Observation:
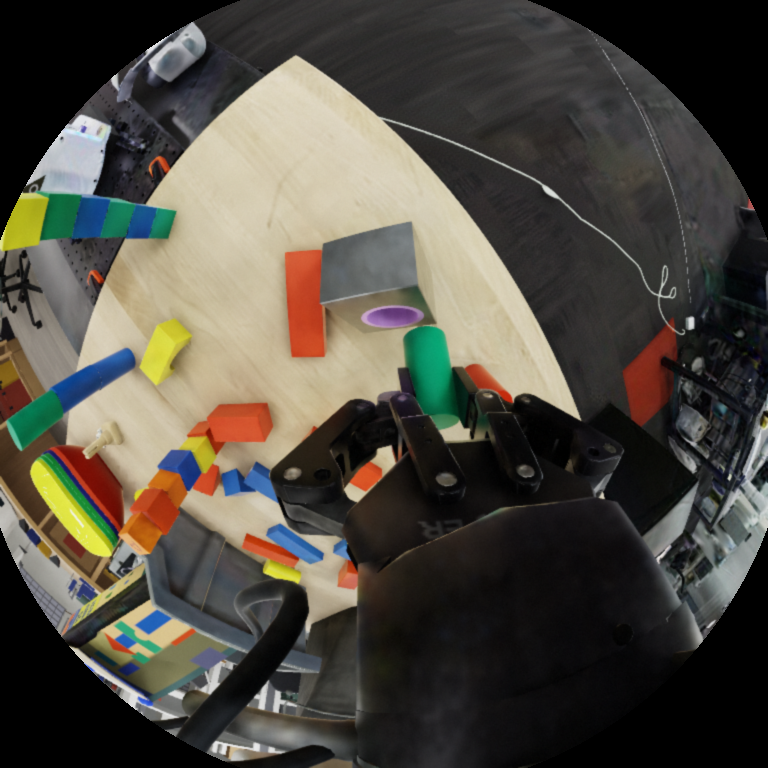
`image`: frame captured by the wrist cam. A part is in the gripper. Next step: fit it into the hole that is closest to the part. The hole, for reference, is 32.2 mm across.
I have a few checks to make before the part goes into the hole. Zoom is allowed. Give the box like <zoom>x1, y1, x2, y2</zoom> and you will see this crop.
<zoom>300, 290, 490, 480</zoom>
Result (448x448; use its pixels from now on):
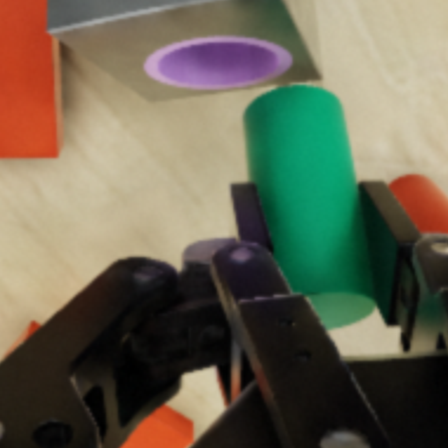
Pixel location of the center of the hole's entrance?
[218, 65]
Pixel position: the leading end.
[293, 116]
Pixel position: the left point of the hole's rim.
[157, 69]
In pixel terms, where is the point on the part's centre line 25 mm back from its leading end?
[303, 191]
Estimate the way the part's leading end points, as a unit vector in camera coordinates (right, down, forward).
[-0.03, -0.89, 0.46]
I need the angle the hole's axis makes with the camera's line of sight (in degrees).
69
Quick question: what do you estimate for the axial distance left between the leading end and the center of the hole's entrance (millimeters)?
9.4
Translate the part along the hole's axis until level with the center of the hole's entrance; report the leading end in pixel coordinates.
[290, 85]
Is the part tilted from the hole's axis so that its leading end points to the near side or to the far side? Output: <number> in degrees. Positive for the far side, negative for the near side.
20
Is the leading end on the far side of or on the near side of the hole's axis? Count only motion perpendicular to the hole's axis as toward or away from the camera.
Far side
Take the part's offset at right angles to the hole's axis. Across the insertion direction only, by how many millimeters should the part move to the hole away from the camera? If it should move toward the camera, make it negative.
-19.8 mm
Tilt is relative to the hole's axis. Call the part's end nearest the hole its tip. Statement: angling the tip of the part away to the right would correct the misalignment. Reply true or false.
true
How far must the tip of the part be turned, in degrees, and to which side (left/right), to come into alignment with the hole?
2 degrees, right
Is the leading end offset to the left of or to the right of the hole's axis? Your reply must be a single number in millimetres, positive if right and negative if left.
19.5
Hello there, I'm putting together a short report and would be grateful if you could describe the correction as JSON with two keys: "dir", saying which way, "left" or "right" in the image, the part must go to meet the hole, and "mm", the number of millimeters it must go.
{"dir": "left", "mm": 19.5}
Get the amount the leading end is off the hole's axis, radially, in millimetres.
27.8
